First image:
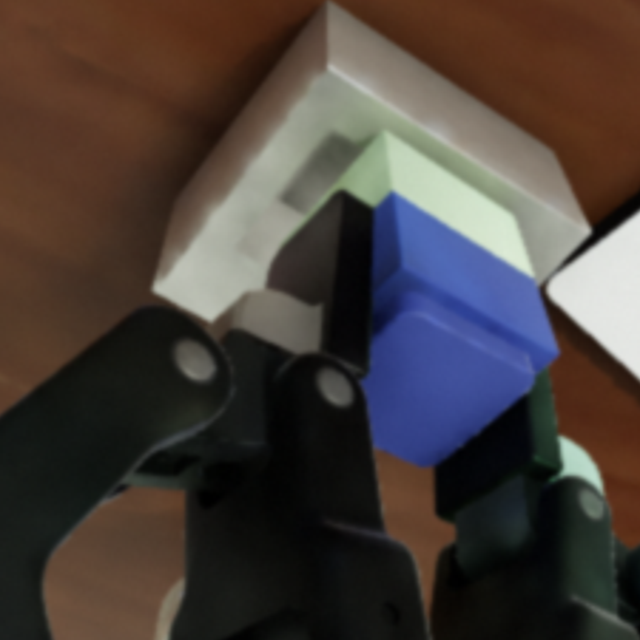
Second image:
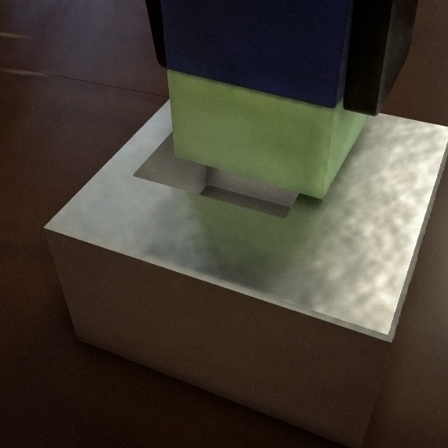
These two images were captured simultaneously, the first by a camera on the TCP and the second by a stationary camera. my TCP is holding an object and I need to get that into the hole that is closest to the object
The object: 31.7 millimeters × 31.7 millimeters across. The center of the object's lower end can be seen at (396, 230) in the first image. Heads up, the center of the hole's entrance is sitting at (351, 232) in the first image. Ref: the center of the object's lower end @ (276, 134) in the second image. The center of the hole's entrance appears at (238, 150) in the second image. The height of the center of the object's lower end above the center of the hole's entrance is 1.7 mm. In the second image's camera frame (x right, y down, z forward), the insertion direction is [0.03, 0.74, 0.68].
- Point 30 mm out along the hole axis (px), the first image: (358, 335)
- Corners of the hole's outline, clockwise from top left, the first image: (330, 127), (471, 213), (369, 322), (233, 248)
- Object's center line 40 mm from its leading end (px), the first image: (417, 380)
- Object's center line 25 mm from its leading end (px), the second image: (282, 21)
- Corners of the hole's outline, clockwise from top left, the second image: (202, 98), (336, 127), (285, 218), (131, 175)
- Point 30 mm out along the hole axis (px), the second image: (238, 10)
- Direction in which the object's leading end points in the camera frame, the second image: [0.03, 0.72, 0.69]
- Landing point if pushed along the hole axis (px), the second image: (275, 141)
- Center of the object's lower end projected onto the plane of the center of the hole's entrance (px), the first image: (396, 225)
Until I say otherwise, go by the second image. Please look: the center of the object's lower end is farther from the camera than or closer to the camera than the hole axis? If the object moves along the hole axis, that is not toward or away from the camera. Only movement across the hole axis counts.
Farther
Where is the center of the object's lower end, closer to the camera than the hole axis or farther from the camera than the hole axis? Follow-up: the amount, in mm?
Farther, 3.5 mm
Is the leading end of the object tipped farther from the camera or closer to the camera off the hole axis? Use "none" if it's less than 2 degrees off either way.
none
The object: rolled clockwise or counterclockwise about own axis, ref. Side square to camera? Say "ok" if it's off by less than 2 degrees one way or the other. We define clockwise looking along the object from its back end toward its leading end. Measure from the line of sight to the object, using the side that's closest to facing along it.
Clockwise
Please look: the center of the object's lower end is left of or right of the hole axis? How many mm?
Right, 7.9 mm
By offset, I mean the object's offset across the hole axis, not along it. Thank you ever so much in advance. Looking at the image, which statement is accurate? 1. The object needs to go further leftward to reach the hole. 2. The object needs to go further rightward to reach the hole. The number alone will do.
1
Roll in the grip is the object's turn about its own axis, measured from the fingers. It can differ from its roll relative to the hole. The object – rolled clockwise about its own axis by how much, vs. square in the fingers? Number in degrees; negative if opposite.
-0.4
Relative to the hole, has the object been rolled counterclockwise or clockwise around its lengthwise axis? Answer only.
Clockwise
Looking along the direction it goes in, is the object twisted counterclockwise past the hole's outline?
No.
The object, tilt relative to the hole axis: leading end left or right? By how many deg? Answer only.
Left, 0.3 degrees
